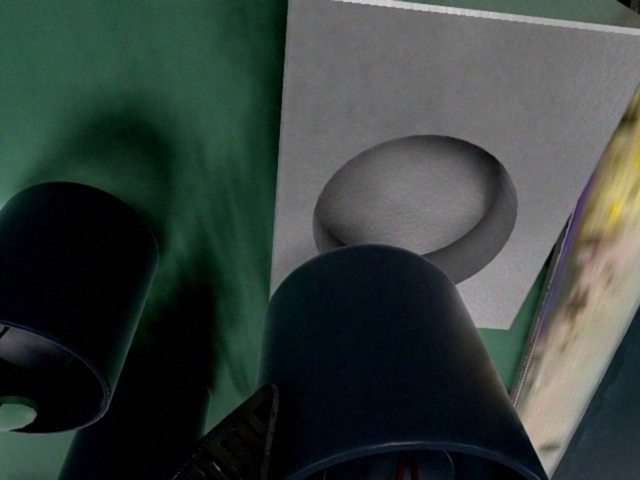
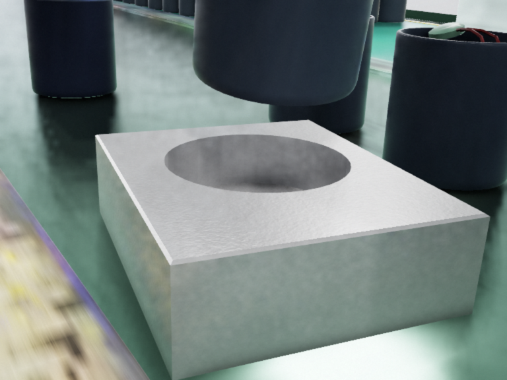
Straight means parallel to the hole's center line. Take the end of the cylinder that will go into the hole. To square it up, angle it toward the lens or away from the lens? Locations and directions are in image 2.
Toward the lens

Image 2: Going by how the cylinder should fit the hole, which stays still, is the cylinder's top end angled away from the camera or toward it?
The top end is angled 10.4 degrees toward the camera.

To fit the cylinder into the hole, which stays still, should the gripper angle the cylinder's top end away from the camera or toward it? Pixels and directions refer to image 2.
Angle the top end 10.4 degrees away from the camera.

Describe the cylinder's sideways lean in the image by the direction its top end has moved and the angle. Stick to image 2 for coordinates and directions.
Right, 4.1°

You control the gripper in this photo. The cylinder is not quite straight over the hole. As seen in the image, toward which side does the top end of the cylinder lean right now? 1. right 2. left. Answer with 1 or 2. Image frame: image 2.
1

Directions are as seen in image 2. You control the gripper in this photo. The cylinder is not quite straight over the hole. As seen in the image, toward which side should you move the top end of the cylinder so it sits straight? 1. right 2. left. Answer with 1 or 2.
2

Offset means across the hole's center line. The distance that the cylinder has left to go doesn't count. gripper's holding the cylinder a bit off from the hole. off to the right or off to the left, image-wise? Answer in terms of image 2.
to the right

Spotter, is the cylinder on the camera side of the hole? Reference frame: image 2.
No

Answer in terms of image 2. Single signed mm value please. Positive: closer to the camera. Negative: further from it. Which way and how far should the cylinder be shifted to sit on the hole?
26.3

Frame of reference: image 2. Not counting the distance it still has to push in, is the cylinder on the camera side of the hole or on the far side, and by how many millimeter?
On the far side, 26.3 mm.
